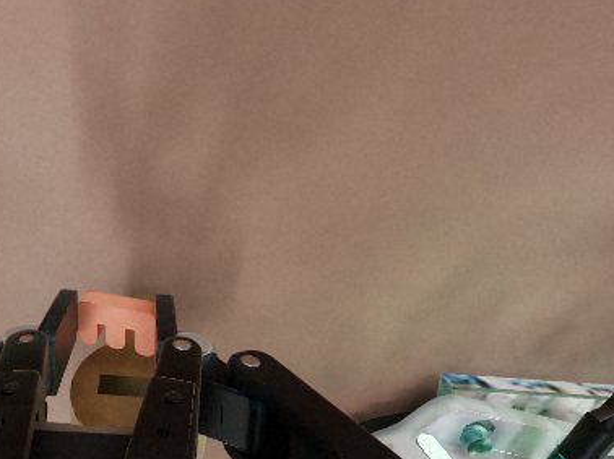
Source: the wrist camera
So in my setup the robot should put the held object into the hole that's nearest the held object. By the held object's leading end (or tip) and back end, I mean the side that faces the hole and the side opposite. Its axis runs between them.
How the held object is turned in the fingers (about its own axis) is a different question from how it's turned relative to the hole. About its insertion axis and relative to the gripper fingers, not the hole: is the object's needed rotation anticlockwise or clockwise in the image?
anticlockwise

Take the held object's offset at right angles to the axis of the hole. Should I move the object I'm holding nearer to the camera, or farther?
I should move it nearer.

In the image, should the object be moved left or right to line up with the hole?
Right

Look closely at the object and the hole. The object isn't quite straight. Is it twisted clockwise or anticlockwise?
clockwise

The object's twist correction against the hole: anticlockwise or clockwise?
The twist correction is anticlockwise.

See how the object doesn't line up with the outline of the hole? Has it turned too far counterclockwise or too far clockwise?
clockwise
